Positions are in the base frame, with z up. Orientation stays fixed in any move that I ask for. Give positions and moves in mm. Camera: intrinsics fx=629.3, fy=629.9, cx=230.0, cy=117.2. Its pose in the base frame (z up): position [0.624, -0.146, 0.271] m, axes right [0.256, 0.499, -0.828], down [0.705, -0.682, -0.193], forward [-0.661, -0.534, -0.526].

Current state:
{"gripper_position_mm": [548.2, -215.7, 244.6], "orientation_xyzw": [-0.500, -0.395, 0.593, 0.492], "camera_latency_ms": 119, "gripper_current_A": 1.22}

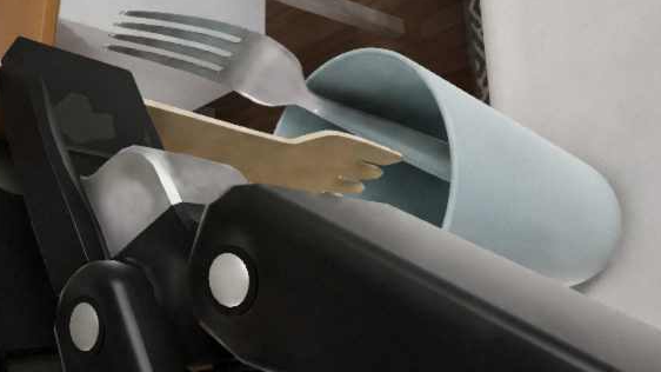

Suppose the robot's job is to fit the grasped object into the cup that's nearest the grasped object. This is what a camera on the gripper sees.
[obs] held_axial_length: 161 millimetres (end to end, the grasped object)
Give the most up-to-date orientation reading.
[-0.500, -0.395, 0.593, 0.492]
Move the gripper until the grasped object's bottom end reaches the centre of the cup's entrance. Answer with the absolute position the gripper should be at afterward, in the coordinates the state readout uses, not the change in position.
[535.9, -228.4, 239.8]
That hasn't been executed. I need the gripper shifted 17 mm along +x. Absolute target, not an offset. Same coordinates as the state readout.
[565.2, -215.7, 244.6]
